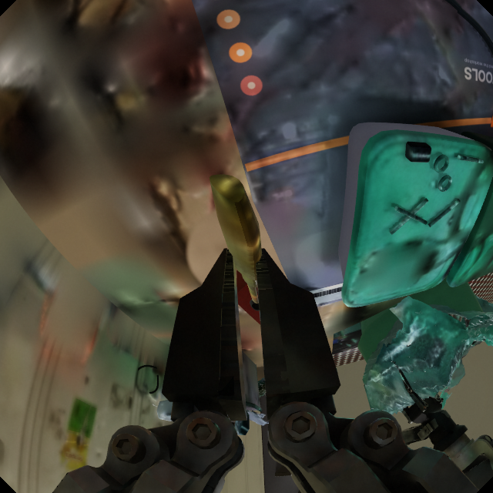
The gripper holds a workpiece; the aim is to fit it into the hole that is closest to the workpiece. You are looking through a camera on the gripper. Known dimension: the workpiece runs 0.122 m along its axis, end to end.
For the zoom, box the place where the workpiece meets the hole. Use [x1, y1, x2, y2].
[210, 250, 310, 350]
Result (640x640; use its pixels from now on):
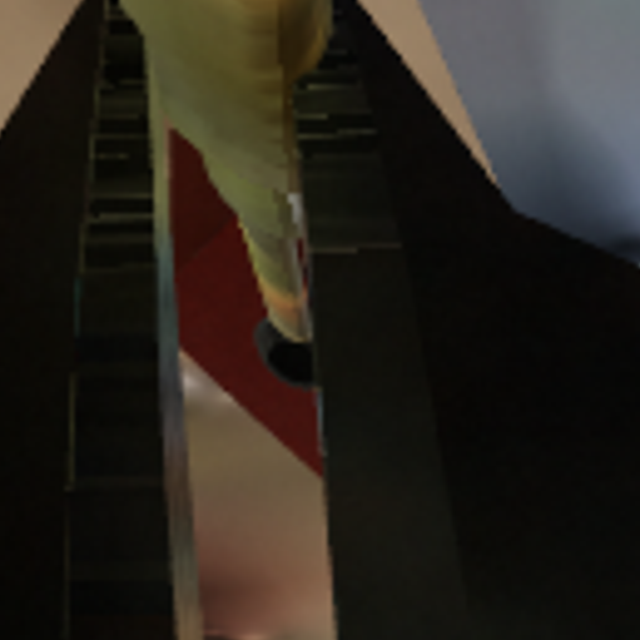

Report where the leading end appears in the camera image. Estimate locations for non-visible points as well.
(290, 319)

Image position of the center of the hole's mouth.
(292, 350)

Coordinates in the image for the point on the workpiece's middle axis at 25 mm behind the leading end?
(279, 265)

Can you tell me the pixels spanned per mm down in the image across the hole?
7.4

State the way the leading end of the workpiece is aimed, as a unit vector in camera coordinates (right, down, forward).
[0.08, 0.42, 0.90]

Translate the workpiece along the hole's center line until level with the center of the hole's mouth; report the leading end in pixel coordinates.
(295, 347)

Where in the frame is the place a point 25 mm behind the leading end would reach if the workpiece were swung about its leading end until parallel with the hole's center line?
(285, 291)

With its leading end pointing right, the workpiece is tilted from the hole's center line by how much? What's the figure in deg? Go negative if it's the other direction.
1

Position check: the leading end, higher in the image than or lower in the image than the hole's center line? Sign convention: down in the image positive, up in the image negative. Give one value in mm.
-0.4

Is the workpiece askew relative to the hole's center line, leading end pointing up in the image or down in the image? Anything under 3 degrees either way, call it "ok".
down

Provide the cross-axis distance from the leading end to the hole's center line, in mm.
0.5
